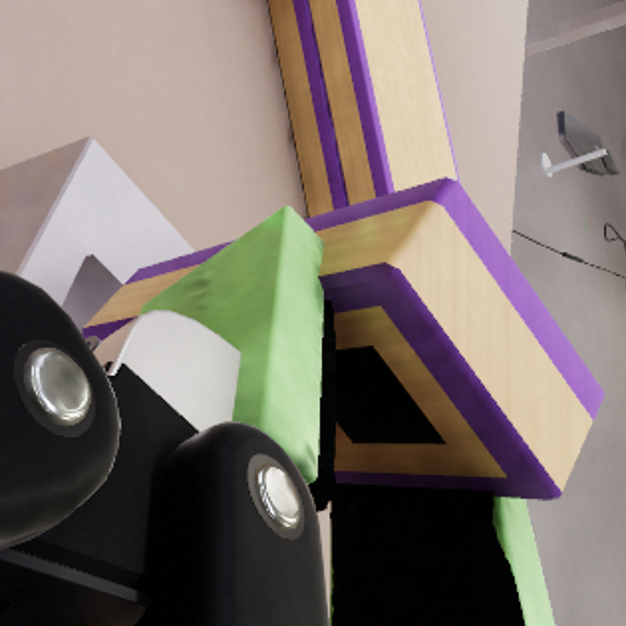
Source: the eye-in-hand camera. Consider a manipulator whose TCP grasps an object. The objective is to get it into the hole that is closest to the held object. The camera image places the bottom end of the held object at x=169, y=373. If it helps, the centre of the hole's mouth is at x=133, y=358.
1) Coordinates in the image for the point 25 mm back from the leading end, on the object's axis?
x=269, y=362
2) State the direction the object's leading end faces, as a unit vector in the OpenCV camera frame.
[-0.56, 0.22, 0.80]
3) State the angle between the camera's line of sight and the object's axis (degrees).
32.9
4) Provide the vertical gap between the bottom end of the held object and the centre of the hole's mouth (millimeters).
7
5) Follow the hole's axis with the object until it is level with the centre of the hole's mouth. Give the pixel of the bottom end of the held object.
x=135, y=378
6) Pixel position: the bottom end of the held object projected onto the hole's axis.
x=167, y=353
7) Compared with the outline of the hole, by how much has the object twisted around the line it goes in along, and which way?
Clockwise, 13.3°.
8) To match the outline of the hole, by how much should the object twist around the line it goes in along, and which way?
Anticlockwise, 13.3°.
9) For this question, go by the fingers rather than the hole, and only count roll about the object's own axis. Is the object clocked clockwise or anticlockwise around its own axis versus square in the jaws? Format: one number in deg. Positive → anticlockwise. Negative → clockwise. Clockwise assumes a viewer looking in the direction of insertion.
-7.9
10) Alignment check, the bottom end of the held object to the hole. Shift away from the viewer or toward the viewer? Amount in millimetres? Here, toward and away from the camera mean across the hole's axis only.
0 mm
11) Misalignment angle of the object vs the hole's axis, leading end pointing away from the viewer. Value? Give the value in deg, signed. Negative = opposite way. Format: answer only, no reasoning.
16.5
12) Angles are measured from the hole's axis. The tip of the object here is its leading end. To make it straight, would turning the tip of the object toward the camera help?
Yes
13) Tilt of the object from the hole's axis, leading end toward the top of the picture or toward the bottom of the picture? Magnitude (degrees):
0.7 deg up
